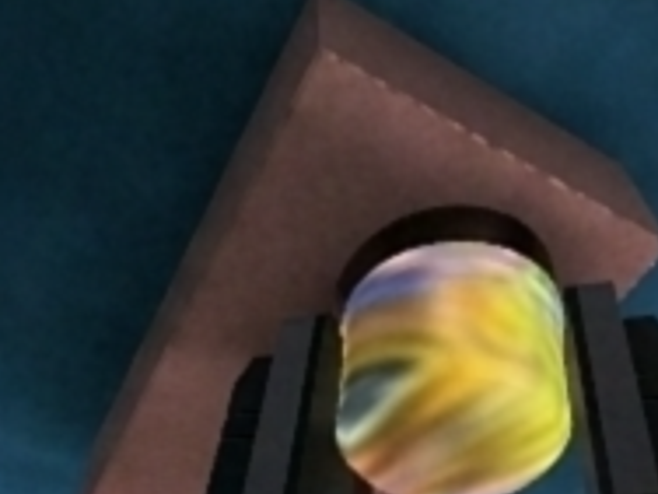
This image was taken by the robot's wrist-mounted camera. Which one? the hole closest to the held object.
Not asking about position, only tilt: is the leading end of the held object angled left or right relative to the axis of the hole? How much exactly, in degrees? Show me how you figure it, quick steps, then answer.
Leading end at x=452, y=326
20 mm back along its center line: x=454, y=426
If it were straight, that would be at x=473, y=417
The difference has a component of 19.8 px left
At about 7.13 px/mm, that's 19.8 / 7.13 = 2.8 mm
Its tail end leans asin(2.8 / 20) = 8° that way, so its leading end points right
Final answer: Right, 8°
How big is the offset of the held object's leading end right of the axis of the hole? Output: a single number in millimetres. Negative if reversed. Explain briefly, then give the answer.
Leading end at x=452, y=326, hole at x=445, y=303
Gap along the axis ≈ 6.0 mm
Pushed straight in, it lands at x=447, y=303
Its miss has a component of 1.9 px right
Scale that way ≈ 6.1 px/mm
Offset = 1.9 / 6.1 = 0.3 mm
Final answer: +0.3
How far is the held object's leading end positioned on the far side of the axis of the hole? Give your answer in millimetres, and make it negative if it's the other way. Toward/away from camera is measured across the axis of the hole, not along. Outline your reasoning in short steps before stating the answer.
Leading end at x=452, y=326, hole at x=445, y=303
Gap along the axis ≈ 6.0 mm
Pushed straight in, it lands at x=447, y=303
Its miss has a component of 0.8 px away from the camera
Scale that way ≈ 4.81 px/mm
Offset = 0.8 / 4.81 = 0.2 mm
Final answer: +0.2
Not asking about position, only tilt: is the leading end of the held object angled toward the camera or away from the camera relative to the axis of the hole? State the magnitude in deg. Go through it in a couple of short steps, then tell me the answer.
If it were straight, the held object would be seen about 40° from end-on
It's seen about 45° from end-on
Its tail end leans 45 - 40 = 5° away from the camera, so its leading end points toward the camera
Final answer: Toward, 5°
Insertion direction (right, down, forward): [-0.13, -0.67, 0.73]
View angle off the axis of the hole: 38°
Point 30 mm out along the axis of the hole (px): x=475, y=437
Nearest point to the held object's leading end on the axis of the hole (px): x=450, y=326
